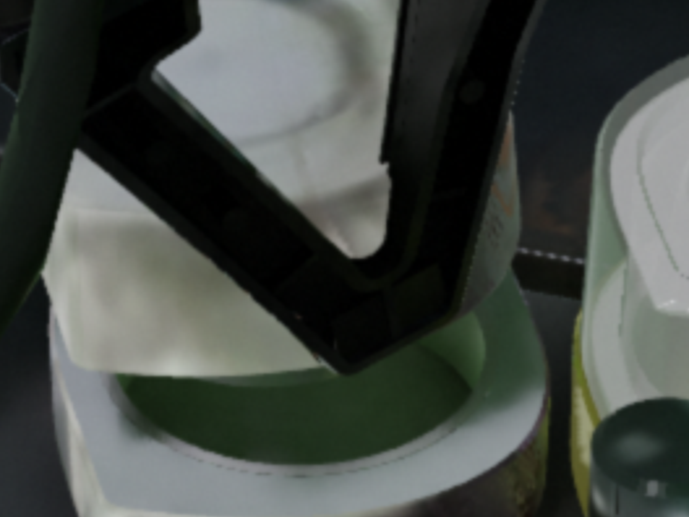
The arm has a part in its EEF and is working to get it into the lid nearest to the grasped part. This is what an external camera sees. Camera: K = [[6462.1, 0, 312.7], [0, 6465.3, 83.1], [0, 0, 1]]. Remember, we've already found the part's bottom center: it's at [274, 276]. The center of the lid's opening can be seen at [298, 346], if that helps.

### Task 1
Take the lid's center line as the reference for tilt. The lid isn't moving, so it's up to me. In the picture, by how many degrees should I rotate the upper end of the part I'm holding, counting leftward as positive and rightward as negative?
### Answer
-3°

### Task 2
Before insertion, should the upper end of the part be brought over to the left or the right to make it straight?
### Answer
right

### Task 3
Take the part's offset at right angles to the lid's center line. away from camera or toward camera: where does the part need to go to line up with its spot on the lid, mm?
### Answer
toward camera, 4 mm

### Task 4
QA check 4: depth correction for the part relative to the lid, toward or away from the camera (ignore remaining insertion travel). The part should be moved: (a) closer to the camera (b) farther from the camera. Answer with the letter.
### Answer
a

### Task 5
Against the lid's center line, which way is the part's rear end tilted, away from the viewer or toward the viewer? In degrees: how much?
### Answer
toward, 1°

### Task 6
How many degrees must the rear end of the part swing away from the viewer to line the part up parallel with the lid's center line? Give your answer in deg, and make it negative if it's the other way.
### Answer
+1

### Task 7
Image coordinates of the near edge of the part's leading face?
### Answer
[275, 387]

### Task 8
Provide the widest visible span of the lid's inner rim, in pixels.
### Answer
368 px

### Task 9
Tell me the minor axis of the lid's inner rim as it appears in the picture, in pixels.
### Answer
223 px

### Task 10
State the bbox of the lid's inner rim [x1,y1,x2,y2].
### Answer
[116, 236, 481, 461]

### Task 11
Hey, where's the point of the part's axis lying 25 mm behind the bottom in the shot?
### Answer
[260, 79]

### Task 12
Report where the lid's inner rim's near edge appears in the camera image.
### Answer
[299, 464]

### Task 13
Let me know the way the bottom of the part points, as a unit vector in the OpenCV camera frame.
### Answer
[0.05, 0.80, 0.59]

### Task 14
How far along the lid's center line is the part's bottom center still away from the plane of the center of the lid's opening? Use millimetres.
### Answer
6 mm

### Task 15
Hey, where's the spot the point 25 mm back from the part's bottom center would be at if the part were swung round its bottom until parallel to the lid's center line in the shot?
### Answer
[273, 76]
